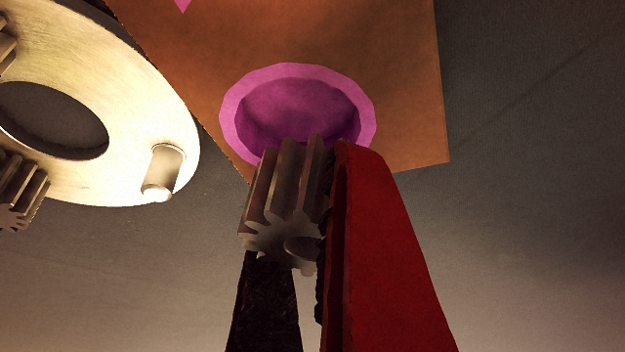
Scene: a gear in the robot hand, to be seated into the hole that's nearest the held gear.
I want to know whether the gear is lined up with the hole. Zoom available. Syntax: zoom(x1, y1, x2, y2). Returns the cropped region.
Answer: zoom(170, 0, 470, 300)
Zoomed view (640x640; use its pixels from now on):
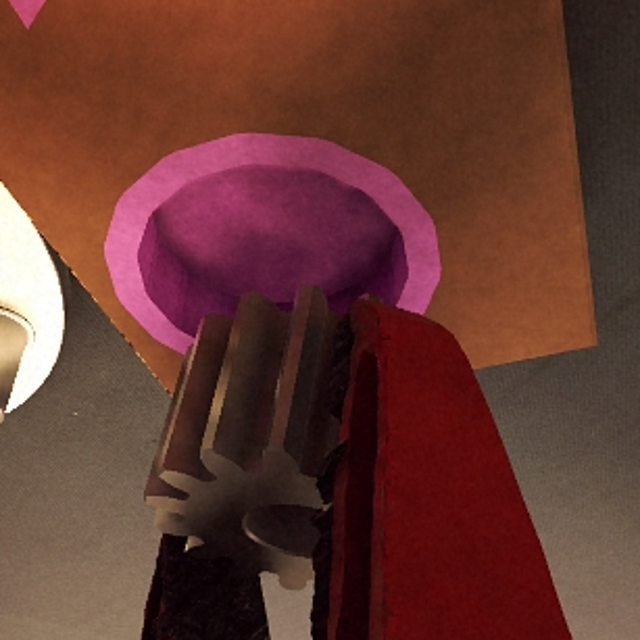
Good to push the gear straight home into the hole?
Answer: No. Tilt the gear's tail end 7.4° right and 2.5° closer to the camera, pivoting on its leading end. Move the gear 8.9 mm left and 2.5 mm farther from the camera. Then guide it straight in.
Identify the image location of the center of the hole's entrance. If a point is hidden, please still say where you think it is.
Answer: [273, 274]
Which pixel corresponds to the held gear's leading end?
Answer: [326, 379]
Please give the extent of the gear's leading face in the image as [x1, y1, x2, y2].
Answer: [189, 283, 467, 452]
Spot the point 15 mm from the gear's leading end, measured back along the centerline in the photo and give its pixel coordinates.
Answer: [311, 465]
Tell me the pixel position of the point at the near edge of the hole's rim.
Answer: [272, 163]
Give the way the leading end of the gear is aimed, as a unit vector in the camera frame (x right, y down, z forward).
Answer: [0.15, -0.80, 0.58]
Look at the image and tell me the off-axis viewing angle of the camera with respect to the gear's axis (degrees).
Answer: 54.4
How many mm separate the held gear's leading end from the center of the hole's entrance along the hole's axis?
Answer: 24.4 mm
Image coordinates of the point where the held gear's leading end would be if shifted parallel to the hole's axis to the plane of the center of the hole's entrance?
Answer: [326, 265]
